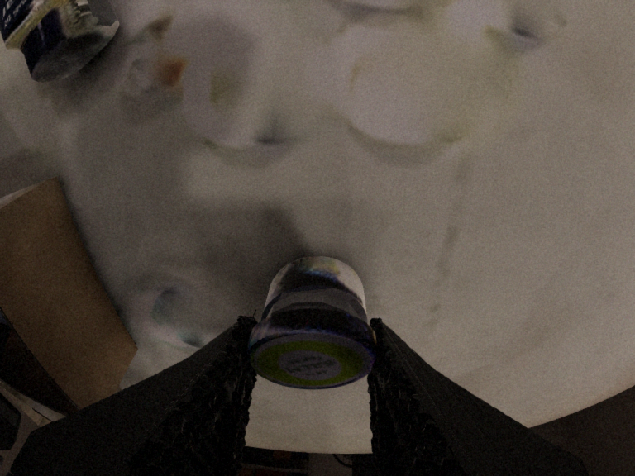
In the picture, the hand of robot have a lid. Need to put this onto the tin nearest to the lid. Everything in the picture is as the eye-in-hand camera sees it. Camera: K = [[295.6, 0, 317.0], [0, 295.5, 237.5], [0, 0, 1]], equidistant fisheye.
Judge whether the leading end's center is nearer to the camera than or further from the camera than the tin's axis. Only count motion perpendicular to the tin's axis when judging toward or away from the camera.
Nearer
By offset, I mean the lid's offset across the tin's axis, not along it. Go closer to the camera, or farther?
Farther.
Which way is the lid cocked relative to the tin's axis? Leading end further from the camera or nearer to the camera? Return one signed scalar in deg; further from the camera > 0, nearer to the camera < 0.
-9
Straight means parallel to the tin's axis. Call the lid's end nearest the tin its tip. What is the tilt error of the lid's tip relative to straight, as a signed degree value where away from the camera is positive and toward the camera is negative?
-9°
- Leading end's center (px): (311, 347)
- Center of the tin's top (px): (312, 338)
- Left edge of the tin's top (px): (262, 334)
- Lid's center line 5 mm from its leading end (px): (311, 360)
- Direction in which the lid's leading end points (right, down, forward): [0.02, -0.62, 0.79]
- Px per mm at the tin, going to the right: 2.8
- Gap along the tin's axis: 8.7 mm
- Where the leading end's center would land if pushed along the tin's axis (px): (313, 327)
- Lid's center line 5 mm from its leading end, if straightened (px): (310, 359)
